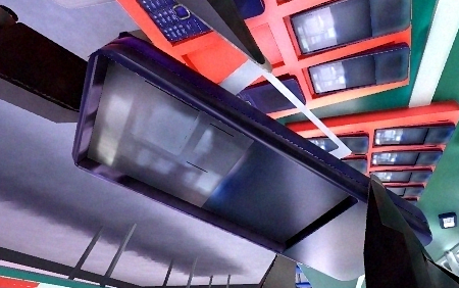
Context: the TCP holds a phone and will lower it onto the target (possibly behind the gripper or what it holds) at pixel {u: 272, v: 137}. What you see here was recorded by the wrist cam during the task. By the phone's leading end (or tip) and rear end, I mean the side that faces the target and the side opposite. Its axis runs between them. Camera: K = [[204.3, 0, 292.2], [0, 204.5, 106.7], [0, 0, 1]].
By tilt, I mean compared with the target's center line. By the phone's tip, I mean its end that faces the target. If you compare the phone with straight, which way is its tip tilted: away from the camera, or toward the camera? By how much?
Away from the camera, 11.6 degrees
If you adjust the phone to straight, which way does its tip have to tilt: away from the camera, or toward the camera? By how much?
Toward the camera, 11.6 degrees
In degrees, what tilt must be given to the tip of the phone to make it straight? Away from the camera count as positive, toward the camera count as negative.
-11.6°
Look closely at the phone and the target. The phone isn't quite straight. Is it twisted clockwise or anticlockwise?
anticlockwise
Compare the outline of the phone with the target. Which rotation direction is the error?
Counterclockwise
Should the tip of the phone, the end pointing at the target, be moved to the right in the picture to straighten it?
No
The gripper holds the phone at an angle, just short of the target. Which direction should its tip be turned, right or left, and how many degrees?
Left, 5.5 degrees
